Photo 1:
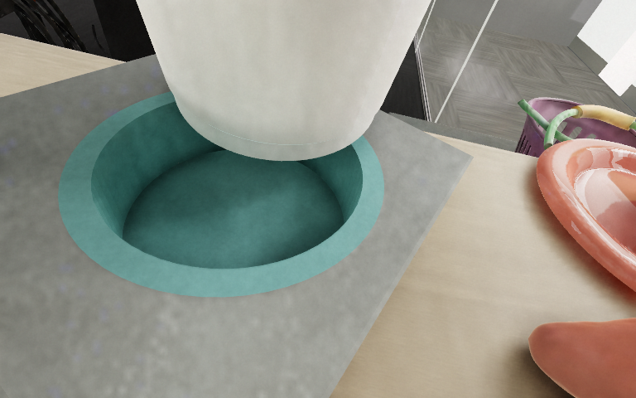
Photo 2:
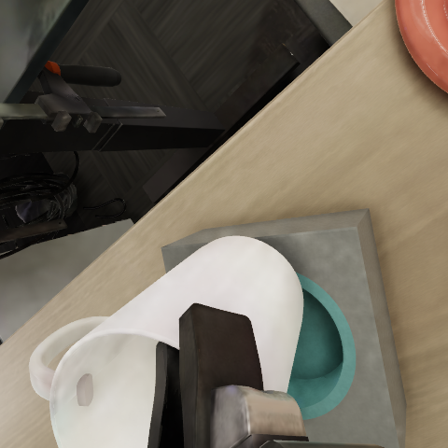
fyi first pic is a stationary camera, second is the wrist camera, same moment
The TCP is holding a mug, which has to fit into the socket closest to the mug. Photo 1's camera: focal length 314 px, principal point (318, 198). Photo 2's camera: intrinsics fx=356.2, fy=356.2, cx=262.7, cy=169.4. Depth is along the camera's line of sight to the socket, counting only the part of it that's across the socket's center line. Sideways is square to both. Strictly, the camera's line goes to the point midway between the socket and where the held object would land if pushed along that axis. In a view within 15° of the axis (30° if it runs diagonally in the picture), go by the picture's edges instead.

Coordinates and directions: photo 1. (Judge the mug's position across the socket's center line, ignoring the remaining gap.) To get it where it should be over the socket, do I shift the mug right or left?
left
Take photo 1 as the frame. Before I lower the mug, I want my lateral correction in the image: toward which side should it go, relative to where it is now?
The left.
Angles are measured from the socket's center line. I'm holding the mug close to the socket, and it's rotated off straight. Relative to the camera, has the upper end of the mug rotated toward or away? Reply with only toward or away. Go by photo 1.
toward
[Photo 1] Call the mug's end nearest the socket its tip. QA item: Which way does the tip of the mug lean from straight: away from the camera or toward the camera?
The tip leans 10° away from the camera.
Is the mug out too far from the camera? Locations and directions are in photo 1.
Yes
